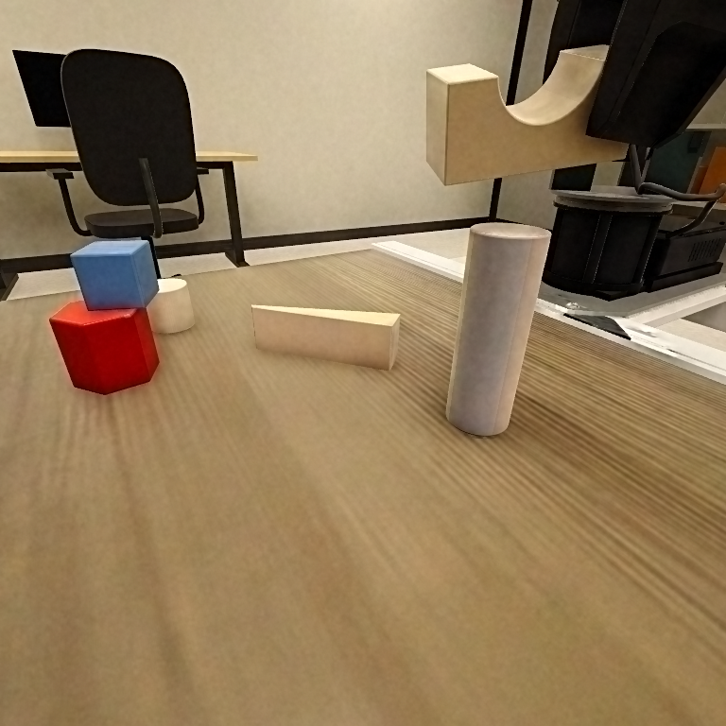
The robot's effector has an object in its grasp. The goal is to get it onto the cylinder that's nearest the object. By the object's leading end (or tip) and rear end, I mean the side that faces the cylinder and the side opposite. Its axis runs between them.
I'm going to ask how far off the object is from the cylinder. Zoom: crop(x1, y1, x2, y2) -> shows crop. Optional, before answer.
crop(380, 10, 650, 280)
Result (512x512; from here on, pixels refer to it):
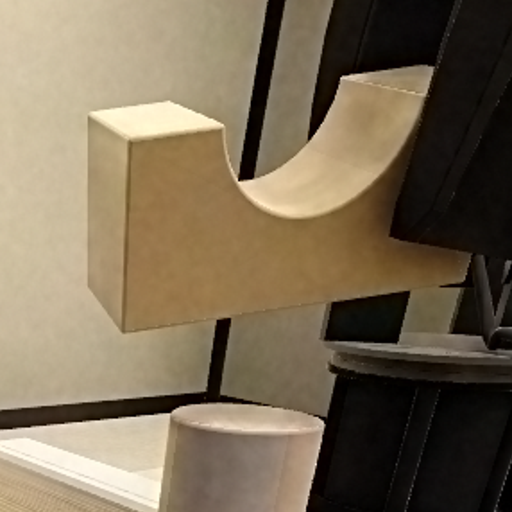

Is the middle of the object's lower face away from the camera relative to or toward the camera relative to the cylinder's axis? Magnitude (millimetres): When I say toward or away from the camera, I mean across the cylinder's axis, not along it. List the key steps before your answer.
Leading end at [262, 284], cylinder at [246, 414]
Gap along the axis ≈ 23.3 mm
Pushed straight on, it lands at [240, 411]
Its miss has a component of 2.2 px away from the camera
Scale that way ≈ 0.87 px/mm
Offset = 2.2 / 0.87 = 2.5 mm
Answer: away, 2.5 mm

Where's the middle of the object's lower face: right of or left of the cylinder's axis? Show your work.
Leading end at [262, 284], cylinder at [246, 414]
Gap along the axis ≈ 23.3 mm
Pushed straight on, it lands at [240, 411]
Its miss has a component of 6.3 px left
Scale that way ≈ 5.14 px/mm
Offset = 6.3 / 5.14 = 1.2 mm
Answer: left

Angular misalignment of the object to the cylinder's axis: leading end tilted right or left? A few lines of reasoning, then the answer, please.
Leading end at [262, 284]
20 mm back along its center line: [279, 161]
If it were straight, that would be at [284, 159]
The difference has a component of 4.9 px left
At about 6.0 px/mm, that's 4.9 / 6.0 = 0.8 mm
Its rear end leans asin(0.8 / 20) = 2° that way, so its leading end points right
Answer: right

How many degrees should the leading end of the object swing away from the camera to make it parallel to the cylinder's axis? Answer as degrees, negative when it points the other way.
-15

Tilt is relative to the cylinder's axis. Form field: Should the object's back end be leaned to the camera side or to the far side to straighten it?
The back end should be leaned 15° to the far side.

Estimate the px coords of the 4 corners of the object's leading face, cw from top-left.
[86, 286], [384, 241], [465, 282], [122, 334]

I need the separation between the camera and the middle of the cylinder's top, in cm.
17.5 cm

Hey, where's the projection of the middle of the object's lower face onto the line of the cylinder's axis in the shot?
[269, 285]
